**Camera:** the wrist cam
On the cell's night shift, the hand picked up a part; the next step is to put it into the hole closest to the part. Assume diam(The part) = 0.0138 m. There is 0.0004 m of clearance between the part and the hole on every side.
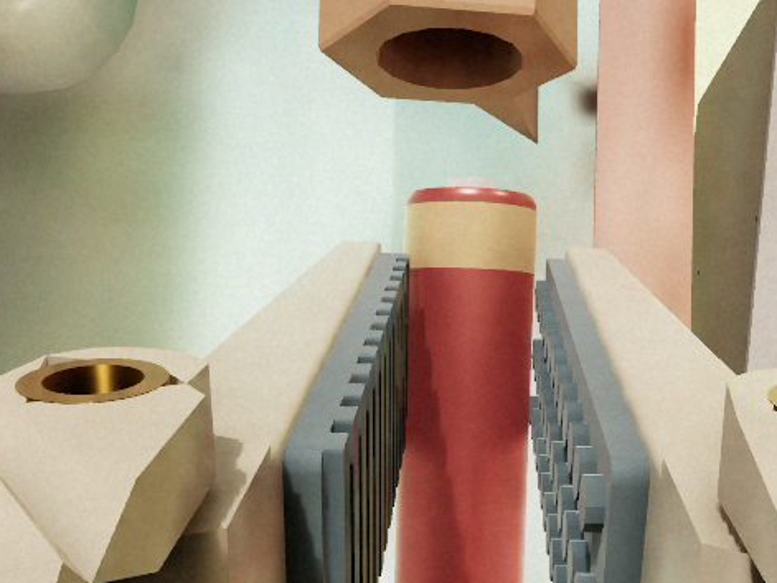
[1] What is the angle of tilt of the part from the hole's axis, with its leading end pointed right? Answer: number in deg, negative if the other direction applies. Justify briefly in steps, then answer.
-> Leading end at (471, 181)
30 mm back along its center line: (462, 464)
If it were straight, that would be at (466, 466)
The difference has a component of 3.8 px left
At about 9.54 px/mm, that's 3.8 / 9.54 = 0.4 mm
Its tail end leans asin(0.4 / 30) = 1° that way, so its leading end points right
Answer: +1
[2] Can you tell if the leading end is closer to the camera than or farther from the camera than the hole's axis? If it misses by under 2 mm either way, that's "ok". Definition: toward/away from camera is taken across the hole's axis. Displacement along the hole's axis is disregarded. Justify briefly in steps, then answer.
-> Leading end at (471, 181), hole at (449, 60)
Gap along the axis ≈ 10.7 mm
Pushed straight in, it lands at (473, 82)
Its miss has a component of 20.8 px farther from the camera
Scale that way ≈ 3.91 px/mm
Offset = 20.8 / 3.91 = 5.3 mm
Answer: Farther
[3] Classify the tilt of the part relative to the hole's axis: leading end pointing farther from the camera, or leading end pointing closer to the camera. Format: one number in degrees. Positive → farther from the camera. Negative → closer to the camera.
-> -8
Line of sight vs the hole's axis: 67°
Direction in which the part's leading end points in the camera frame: [0.03, -1.00, -0.05]
